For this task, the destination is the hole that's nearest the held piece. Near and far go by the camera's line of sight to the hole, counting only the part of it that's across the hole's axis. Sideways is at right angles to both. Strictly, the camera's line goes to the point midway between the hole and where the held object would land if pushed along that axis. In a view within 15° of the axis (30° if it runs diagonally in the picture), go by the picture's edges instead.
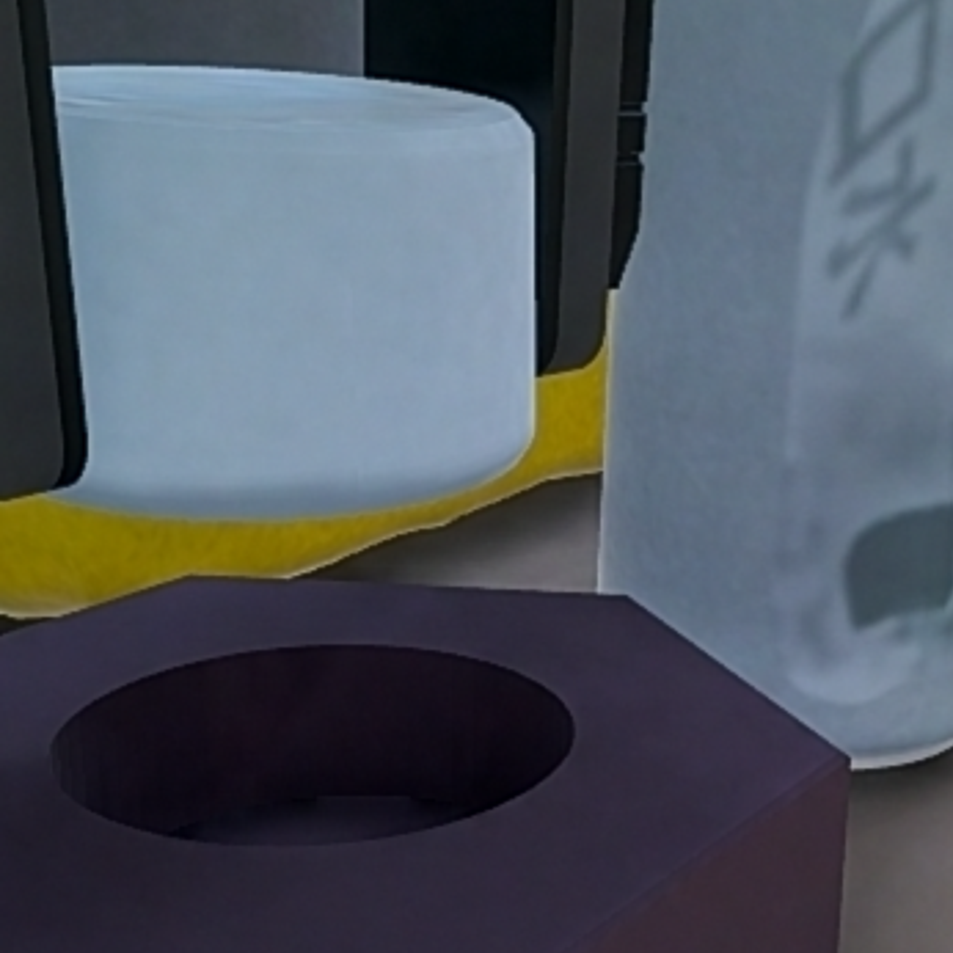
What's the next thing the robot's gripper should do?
Shift the held piece 2.9 mm right and 1.4 mm away from the camera. Then push it straight in.
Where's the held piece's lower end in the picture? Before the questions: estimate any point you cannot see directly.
(271, 443)
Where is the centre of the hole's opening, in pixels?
(324, 733)
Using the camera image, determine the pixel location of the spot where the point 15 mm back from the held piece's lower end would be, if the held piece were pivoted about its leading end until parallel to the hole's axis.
(261, 239)
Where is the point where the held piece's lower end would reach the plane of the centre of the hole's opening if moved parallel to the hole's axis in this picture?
(285, 742)
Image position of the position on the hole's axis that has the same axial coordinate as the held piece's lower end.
(312, 437)
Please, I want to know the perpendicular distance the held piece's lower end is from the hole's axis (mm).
3.2
